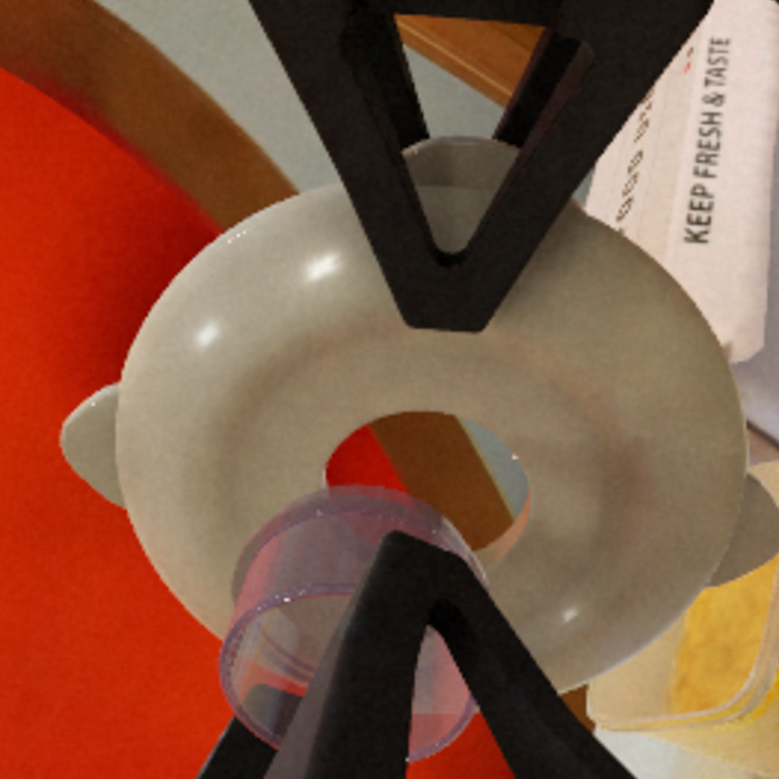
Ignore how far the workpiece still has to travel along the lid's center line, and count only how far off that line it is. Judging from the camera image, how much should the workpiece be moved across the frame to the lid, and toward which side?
9.9 mm toward the right
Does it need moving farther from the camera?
Yes.
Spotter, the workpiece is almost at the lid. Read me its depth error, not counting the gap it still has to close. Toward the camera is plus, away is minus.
+4.1 mm
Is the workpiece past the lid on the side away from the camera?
No
